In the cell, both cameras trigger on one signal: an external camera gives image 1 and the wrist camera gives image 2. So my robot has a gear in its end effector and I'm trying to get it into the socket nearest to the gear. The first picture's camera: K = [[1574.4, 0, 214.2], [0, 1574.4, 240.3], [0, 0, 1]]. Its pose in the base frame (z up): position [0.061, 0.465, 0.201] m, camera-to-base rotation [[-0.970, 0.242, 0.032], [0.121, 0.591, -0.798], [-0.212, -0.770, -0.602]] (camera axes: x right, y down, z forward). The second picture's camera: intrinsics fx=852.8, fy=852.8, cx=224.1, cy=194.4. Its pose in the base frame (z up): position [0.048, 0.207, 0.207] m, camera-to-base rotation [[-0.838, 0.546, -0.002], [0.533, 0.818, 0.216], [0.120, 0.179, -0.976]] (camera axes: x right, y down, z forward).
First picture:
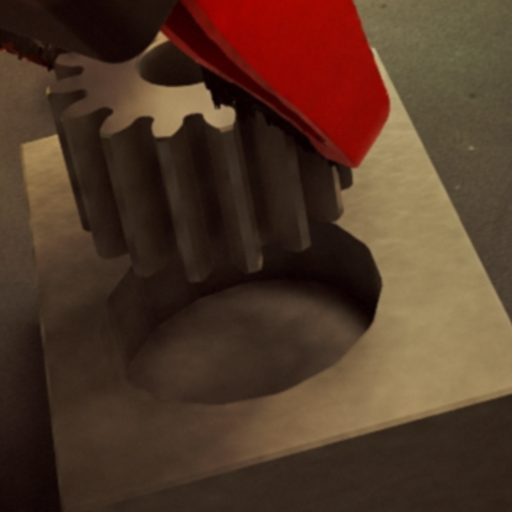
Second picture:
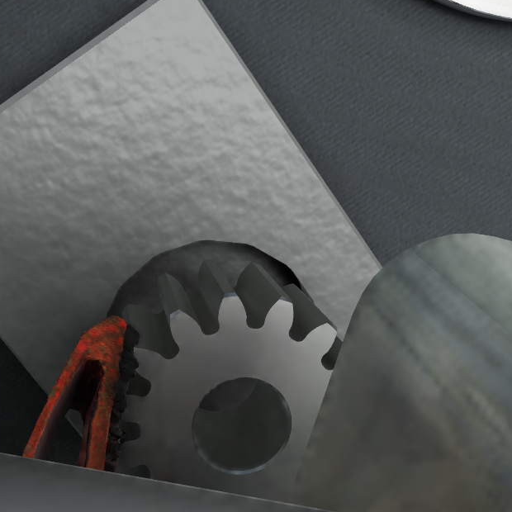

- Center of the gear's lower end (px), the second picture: (218, 371)
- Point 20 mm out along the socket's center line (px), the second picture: (223, 387)
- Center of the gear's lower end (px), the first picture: (216, 197)
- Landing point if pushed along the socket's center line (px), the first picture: (241, 289)

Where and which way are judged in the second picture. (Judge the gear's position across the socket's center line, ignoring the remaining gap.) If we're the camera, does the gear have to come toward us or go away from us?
away from us

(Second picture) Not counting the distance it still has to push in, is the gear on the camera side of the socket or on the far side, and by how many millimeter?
On the camera side, 3 mm.
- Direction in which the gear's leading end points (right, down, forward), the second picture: [-0.15, -0.14, 0.98]
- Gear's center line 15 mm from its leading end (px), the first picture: (200, 116)

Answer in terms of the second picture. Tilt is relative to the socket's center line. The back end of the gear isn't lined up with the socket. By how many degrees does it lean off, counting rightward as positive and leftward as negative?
+3°

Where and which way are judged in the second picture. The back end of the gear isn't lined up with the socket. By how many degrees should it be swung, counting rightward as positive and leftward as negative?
-3°
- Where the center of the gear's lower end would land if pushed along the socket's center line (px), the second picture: (207, 335)
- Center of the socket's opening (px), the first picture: (238, 302)
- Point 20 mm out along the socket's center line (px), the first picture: (212, 204)
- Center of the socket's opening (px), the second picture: (212, 348)

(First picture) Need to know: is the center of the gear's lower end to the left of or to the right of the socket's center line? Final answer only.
Right

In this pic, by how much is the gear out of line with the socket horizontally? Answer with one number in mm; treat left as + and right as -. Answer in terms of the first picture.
-1 mm
